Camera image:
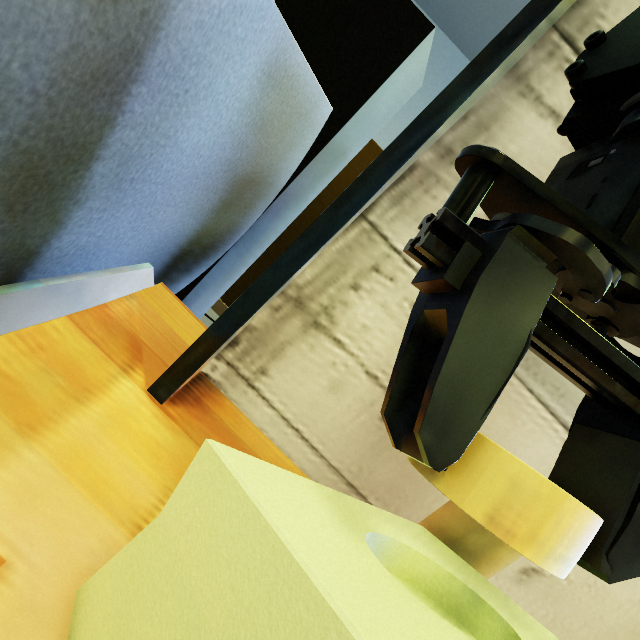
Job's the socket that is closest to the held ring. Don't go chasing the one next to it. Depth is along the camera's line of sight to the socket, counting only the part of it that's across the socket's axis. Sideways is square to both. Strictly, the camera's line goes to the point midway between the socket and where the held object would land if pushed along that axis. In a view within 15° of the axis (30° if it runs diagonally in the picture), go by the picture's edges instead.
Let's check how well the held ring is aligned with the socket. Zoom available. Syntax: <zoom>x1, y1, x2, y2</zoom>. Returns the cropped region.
<zoom>310, 320, 630, 640</zoom>
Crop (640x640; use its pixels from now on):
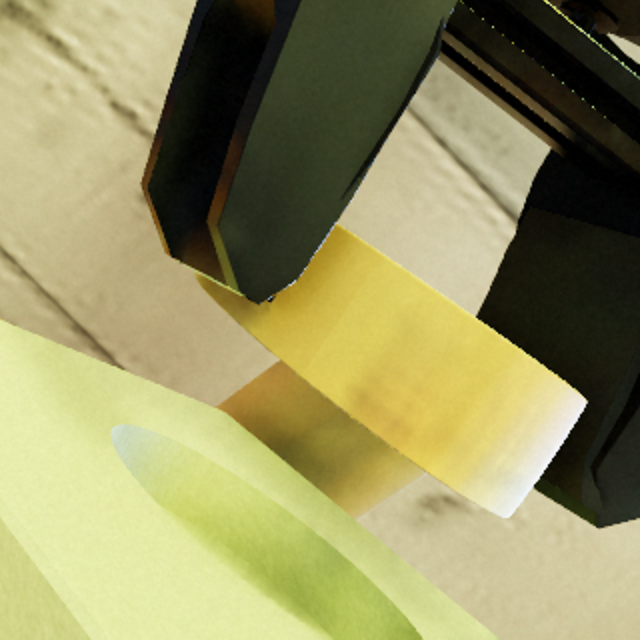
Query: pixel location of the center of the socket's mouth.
(262, 534)
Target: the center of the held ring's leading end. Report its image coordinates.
(339, 383)
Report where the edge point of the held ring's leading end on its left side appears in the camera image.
(196, 272)
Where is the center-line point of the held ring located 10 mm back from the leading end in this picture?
(387, 312)
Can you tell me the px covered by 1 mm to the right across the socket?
9.4
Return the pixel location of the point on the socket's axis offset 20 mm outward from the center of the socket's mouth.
(342, 385)
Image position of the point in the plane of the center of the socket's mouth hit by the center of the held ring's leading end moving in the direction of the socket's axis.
(254, 541)
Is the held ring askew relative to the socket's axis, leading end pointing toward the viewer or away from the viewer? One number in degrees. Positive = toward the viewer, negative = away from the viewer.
-2
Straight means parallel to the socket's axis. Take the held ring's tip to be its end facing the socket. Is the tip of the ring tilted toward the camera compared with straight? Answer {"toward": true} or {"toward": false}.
{"toward": false}
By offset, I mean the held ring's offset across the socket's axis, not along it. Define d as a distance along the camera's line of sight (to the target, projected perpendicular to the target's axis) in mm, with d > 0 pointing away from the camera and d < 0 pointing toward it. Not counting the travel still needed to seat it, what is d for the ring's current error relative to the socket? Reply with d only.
-5
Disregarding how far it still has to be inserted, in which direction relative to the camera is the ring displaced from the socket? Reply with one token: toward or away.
toward
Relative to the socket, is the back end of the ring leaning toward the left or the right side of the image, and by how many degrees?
Toward the right side, 6 degrees
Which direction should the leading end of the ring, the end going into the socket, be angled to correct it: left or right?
right
